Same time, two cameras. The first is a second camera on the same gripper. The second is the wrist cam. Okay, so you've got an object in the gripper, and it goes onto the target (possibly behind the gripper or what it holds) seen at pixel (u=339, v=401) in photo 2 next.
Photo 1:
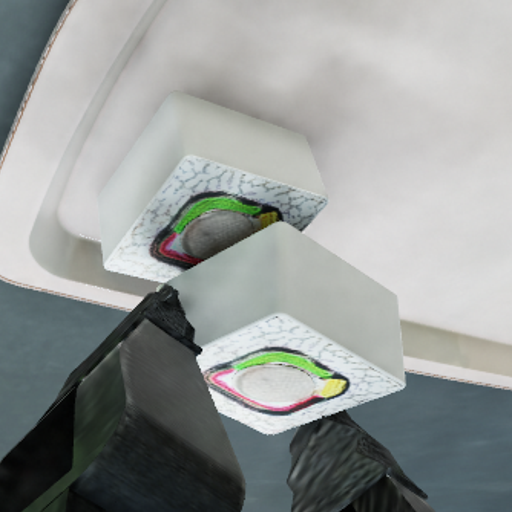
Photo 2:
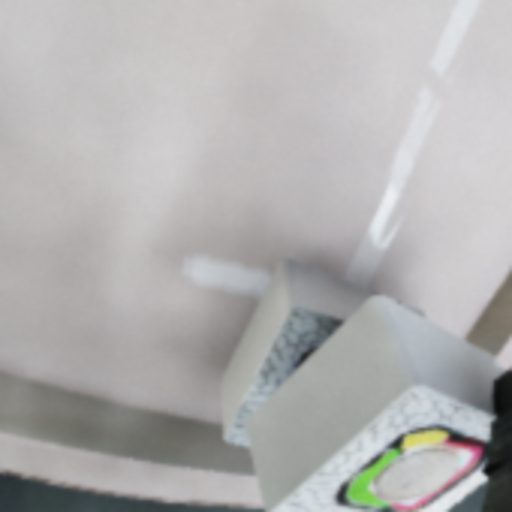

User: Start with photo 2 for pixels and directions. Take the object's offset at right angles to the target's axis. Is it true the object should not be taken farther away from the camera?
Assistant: No
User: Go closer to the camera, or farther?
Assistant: Farther.
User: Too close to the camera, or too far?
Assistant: Too close.
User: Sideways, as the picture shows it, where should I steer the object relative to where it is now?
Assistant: Further left
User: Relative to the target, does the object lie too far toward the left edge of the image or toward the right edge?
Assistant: It lies too far toward the right edge.
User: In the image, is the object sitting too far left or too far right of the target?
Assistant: Right
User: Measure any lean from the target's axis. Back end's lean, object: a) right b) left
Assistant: a
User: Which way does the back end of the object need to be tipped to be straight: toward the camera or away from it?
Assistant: The back end needs to be tipped toward the camera.
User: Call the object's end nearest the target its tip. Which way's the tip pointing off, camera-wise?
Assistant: Toward the camera.
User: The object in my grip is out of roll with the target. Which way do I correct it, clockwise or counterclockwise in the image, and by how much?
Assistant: Counterclockwise, by 12°.
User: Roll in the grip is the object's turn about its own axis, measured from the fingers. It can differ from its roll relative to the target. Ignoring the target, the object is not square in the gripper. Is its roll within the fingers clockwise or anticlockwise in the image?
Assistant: Clockwise
